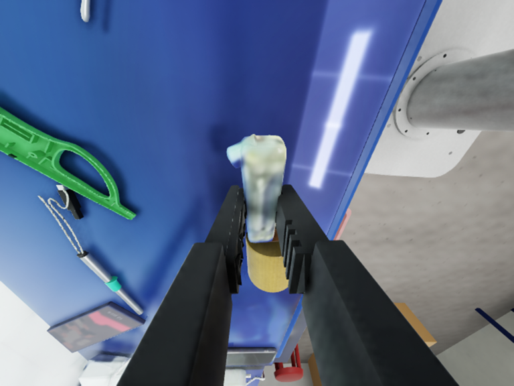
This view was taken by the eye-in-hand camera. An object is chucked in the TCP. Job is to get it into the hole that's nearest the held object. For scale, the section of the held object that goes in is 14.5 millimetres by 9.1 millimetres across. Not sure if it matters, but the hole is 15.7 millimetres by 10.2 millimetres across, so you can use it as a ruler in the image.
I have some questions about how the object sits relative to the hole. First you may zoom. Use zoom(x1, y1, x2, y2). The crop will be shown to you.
zoom(200, 120, 350, 270)
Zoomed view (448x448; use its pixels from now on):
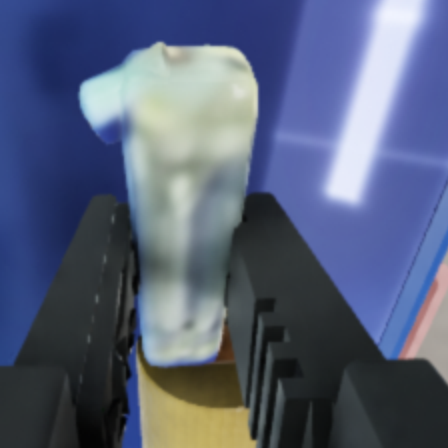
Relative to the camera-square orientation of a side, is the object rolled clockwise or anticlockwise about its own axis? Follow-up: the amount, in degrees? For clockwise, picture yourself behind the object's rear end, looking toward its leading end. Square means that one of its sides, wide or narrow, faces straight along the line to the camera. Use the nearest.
4.6° anticlockwise
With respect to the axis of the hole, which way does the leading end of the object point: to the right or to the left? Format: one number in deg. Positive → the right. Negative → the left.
-1.5
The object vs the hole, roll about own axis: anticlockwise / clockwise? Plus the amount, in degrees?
0.7° clockwise
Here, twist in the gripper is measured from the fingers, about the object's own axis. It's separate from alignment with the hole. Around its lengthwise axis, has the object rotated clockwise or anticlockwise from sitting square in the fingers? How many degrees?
1.6° anticlockwise
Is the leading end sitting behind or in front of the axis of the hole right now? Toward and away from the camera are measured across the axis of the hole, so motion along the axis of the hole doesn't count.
in front
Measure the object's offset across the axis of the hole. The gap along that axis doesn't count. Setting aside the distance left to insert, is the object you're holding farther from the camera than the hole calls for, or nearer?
Nearer
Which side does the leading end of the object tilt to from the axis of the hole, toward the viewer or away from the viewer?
away
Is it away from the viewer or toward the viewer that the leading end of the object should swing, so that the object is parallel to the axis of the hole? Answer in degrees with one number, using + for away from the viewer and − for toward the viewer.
-18.9
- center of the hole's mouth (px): (215, 342)
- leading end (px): (180, 349)
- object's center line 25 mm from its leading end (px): (181, 275)
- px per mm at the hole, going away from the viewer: 3.4
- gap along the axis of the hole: 1.1 mm
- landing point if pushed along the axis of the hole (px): (180, 353)
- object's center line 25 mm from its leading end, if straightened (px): (180, 241)
